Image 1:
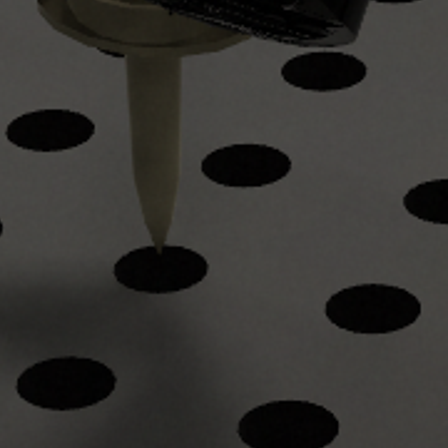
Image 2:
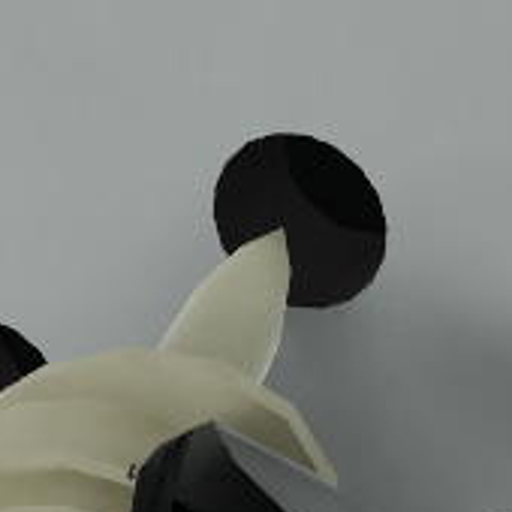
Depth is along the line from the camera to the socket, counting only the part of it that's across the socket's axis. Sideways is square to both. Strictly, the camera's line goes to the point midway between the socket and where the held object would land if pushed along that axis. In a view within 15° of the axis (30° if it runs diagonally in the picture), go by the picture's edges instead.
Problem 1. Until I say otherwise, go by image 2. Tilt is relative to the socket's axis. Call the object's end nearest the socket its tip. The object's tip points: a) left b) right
a
